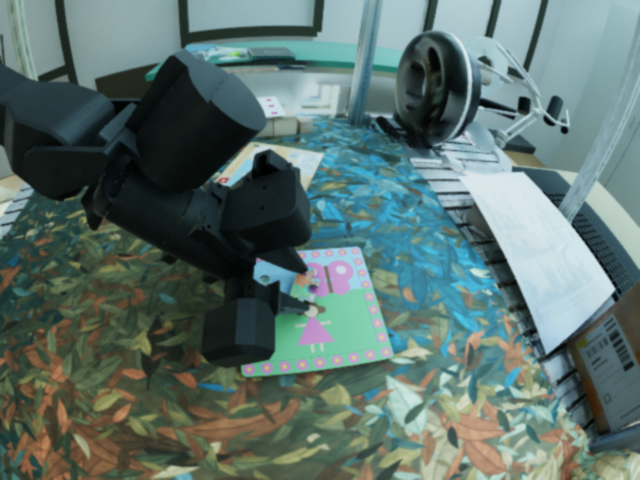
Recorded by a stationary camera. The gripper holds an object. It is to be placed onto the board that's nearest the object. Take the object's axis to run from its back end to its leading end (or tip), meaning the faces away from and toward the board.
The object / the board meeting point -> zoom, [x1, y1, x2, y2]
[210, 130, 520, 440]
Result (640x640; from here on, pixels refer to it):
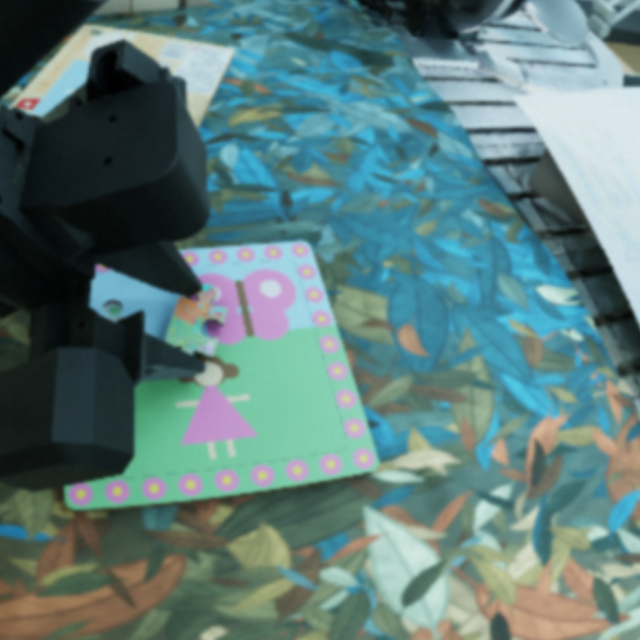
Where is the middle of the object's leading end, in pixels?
[195, 328]
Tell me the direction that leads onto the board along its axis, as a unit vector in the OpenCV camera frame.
[-0.08, 0.68, 0.73]
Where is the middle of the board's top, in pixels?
[205, 358]
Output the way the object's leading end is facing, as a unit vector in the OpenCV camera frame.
[-0.07, 0.60, 0.80]
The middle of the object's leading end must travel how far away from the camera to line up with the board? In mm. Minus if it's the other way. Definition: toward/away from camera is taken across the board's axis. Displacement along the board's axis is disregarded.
-14.7
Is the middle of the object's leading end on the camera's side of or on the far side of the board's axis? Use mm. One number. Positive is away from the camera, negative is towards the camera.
14.7
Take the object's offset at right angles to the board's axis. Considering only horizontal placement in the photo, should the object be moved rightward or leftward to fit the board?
It should be moved rightward.
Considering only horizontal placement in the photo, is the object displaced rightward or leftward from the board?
It's displaced leftward.
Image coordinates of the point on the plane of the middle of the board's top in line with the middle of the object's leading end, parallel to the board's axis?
[195, 333]
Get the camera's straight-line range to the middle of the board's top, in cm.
30.5 cm
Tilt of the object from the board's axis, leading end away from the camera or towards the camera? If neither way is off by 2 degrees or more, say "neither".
Away
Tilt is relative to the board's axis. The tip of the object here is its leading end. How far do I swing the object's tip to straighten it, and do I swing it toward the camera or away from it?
6°, toward the camera
